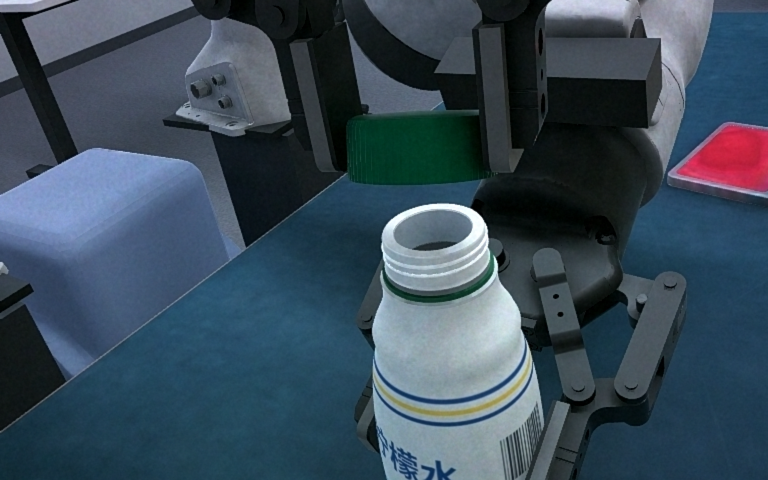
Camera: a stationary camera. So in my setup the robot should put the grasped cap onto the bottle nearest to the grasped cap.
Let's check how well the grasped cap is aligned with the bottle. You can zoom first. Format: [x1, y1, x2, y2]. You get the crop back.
[270, 70, 600, 400]
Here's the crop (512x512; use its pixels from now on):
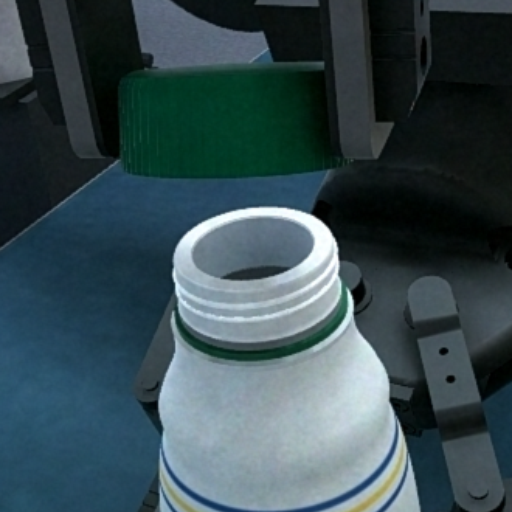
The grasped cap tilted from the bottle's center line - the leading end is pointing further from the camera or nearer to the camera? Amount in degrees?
Nearer, 20 deg
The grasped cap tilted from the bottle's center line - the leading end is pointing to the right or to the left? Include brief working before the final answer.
Leading end at [236, 164]
10 mm back along its center line: [235, 108]
If it were straight, that would be at [229, 113]
The difference has a component of 5.7 px to the right
At about 5.64 px/mm, that's 5.7 / 5.64 = 1.0 mm
Its rear end leans asin(1.0 / 10) = 6° that way, so its leading end points to the left
Answer: Left
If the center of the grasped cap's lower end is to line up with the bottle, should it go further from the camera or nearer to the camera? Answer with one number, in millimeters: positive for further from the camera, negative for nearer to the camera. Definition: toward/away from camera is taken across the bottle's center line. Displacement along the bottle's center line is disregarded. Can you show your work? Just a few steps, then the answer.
Leading end at [236, 164], bottle at [252, 246]
Gap along the axis ≈ 29.4 mm
Pushed straight on, it lands at [255, 298]
Its miss has a component of 51.7 px nearer to the camera
Scale that way ≈ 2.61 px/mm
Offset = 51.7 / 2.61 = 19.8 mm
Answer: 19.8
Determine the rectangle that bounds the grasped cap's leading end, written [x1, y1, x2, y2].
[121, 151, 354, 179]
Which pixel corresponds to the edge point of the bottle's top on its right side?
[334, 234]
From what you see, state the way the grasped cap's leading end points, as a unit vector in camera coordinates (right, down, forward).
[0.05, 0.98, 0.20]
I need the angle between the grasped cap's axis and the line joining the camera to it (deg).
84 deg
